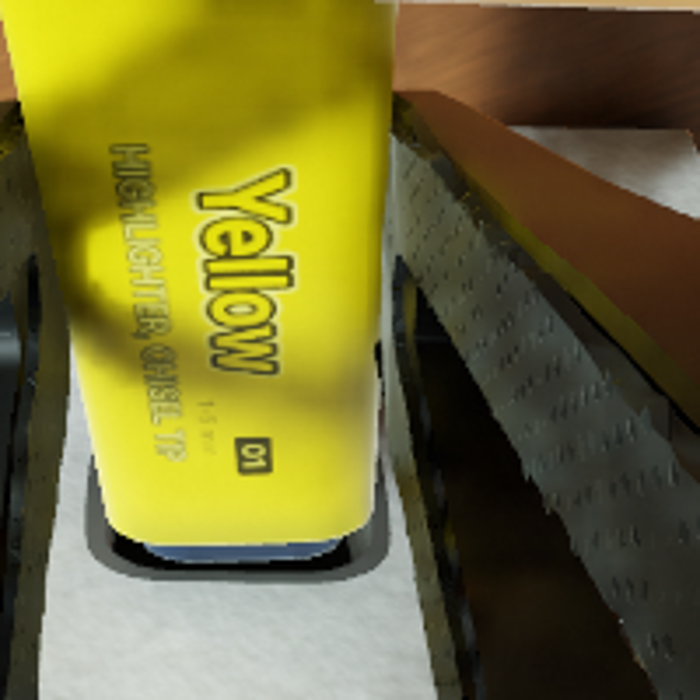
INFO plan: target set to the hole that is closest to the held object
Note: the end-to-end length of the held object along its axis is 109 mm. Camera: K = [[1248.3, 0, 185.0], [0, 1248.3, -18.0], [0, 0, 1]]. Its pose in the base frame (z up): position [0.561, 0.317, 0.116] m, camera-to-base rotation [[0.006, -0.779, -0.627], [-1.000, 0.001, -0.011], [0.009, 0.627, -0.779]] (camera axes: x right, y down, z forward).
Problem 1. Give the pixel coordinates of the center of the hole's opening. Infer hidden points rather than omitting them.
(236, 496)
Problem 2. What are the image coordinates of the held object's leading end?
(242, 517)
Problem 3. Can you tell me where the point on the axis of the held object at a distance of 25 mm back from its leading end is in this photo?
(229, 358)
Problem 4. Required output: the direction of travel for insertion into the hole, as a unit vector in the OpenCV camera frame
[-0.01, 0.78, 0.63]
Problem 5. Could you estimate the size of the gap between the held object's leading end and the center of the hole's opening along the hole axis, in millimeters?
1.7
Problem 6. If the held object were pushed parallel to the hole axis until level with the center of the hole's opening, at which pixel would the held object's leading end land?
(241, 526)
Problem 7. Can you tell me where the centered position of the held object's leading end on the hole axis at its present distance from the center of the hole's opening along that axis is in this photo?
(237, 486)
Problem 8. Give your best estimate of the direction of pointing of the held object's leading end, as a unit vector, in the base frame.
[-1.00, -0.08, 0.01]
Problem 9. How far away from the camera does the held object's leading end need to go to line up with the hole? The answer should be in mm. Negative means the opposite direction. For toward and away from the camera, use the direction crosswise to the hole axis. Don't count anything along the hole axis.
3.0
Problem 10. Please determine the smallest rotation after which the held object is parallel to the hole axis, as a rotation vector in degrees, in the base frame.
[0, -1, -4]
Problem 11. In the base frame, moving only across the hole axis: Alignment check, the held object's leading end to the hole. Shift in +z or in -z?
-z
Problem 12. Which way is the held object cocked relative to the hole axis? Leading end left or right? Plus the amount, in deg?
4° right
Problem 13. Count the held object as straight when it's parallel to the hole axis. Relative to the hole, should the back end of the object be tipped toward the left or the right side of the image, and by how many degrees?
Toward the right side, 4 degrees
